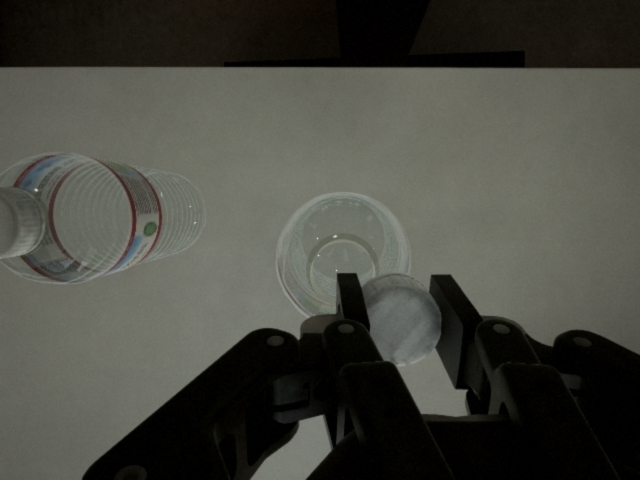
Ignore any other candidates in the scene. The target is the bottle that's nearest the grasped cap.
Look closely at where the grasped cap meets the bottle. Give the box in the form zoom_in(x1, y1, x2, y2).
zoom_in(250, 180, 510, 440)
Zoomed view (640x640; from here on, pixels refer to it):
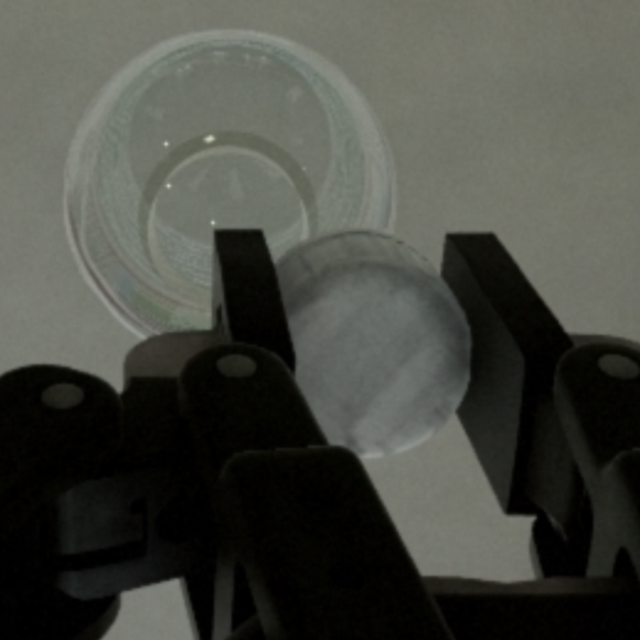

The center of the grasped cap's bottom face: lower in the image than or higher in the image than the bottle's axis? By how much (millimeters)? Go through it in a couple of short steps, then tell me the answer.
Leading end at (350, 323), bottle at (228, 221)
Gap along the axis ≈ 26.2 mm
Pushed straight on, it lands at (335, 288)
Its miss has a component of 66.4 px down in the image
Scale that way ≈ 6.06 px/mm
Offset = 66.4 / 6.06 = 11.0 mm
Answer: 11.0 mm lower

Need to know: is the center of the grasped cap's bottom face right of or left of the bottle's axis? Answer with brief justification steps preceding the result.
Leading end at (350, 323), bottle at (228, 221)
Gap along the axis ≈ 26.2 mm
Pushed straight on, it lands at (335, 288)
Its miss has a component of 107.4 px right
Scale that way ≈ 6.14 px/mm
Offset = 107.4 / 6.14 = 17.5 mm
Answer: right

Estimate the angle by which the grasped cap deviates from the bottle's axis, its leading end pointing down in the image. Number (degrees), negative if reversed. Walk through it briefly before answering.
Leading end at (350, 323)
10 mm back along its center line: (363, 350)
If it were straight, that would be at (358, 340)
The difference has a component of 9.8 px down in the image
At about 7.39 px/mm, that's 9.8 / 7.39 = 1.3 mm
Its rear end leans asin(1.3 / 10) = 7° that way, so its leading end points up in the image
Answer: -7

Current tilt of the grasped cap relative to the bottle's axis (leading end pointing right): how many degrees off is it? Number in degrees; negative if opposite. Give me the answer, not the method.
-4

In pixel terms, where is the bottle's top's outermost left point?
(137, 220)

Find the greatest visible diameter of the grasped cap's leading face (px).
200

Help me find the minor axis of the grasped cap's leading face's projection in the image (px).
188

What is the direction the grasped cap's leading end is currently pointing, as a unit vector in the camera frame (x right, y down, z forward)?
[-0.03, -0.21, 0.98]

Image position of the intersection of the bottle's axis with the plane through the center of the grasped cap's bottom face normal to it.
(227, 246)
